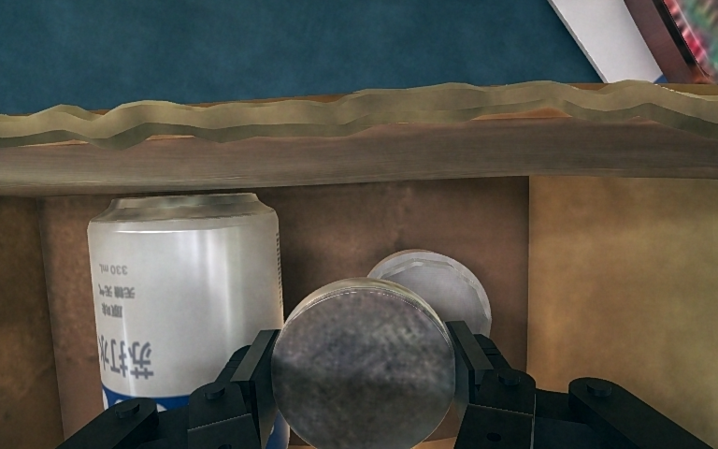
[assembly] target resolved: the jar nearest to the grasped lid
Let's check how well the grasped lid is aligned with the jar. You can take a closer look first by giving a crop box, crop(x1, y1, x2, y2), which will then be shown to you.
crop(150, 49, 550, 449)
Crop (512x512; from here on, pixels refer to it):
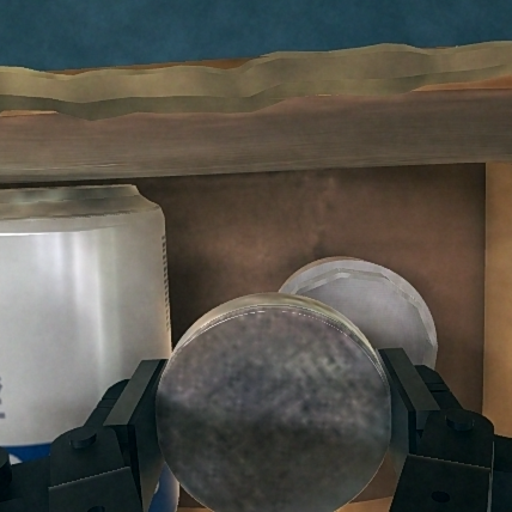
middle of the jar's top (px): [351, 356]
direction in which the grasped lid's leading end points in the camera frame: [0.01, -0.16, 0.99]
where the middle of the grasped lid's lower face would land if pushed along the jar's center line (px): [274, 368]
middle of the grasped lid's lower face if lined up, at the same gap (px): [361, 384]
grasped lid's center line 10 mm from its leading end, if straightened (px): [272, 415]
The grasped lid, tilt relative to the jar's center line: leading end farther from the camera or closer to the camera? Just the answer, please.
closer
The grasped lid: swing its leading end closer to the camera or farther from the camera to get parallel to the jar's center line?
farther
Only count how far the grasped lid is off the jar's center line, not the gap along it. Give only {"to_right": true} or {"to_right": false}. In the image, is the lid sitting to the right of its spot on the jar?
{"to_right": false}
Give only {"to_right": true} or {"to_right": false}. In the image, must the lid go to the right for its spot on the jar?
{"to_right": true}
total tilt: 4°
